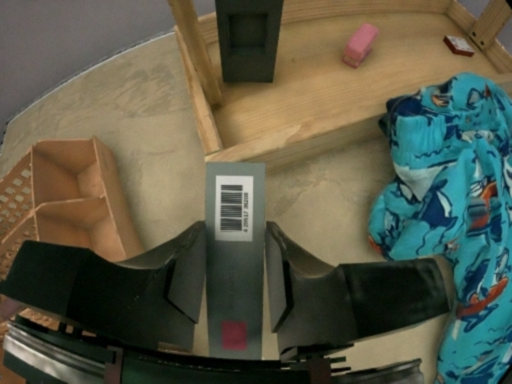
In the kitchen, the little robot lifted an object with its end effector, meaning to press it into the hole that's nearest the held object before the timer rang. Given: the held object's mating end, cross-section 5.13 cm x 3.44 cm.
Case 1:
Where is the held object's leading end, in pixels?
(237, 168)
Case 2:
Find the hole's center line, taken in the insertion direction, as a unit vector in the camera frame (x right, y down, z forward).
[-0.01, -0.95, 0.30]
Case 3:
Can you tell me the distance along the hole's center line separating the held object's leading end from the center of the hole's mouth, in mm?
144
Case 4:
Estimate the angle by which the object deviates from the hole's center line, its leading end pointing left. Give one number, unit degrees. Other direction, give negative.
-1
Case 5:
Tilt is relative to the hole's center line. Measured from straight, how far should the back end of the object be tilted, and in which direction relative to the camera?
14°, toward the camera
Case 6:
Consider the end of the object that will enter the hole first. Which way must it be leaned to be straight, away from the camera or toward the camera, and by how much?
Away from the camera, 14°
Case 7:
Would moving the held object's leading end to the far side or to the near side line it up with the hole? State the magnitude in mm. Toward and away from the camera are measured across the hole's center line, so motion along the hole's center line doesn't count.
2 mm to the near side
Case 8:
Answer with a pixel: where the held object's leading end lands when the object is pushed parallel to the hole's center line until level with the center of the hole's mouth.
(242, 36)
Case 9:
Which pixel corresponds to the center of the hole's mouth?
(247, 35)
